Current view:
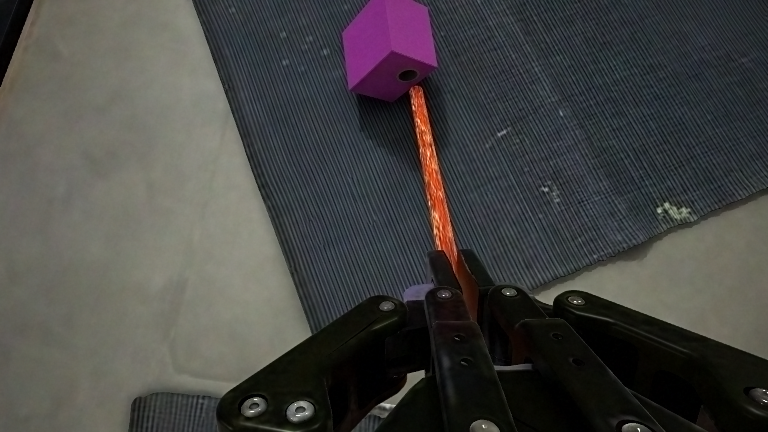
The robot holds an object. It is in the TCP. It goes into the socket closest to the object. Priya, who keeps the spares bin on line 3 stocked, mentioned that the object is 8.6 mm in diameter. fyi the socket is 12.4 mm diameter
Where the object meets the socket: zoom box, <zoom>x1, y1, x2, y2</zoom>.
<zoom>360, 40, 460, 140</zoom>
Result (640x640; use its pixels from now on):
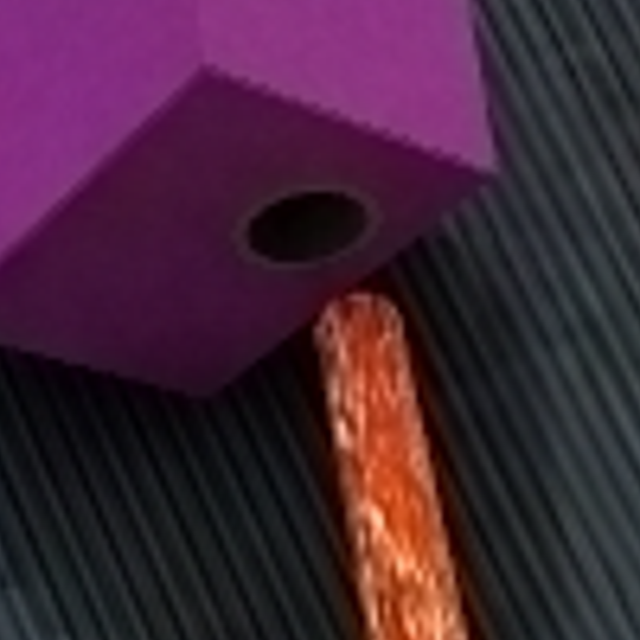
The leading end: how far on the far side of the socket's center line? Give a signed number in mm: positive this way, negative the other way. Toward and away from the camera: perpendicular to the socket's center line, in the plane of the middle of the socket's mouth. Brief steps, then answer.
Leading end at [357, 327], socket at [307, 228]
Gap along the axis ≈ 8.9 mm
Pushed straight in, it lands at [345, 249]
Its miss has a component of 28.8 px away from the camera
Scale that way ≈ 5.37 px/mm
Offset = 28.8 / 5.37 = 5.4 mm
=> 5.4
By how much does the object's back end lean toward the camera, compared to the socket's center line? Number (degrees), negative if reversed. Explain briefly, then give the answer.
If it were straight, the object would be seen about 61° from end-on
It's seen about 32° from end-on
Its back end leans 61 - 32 = 29° toward the camera, so its leading end points away from the camera
=> 29
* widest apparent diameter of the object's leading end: 85 px
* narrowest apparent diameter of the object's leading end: 73 px
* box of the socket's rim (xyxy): [246, 191, 367, 262]
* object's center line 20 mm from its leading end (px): [379, 440]
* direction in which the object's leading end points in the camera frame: [-0.05, -0.75, 0.66]
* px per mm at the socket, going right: 10.0
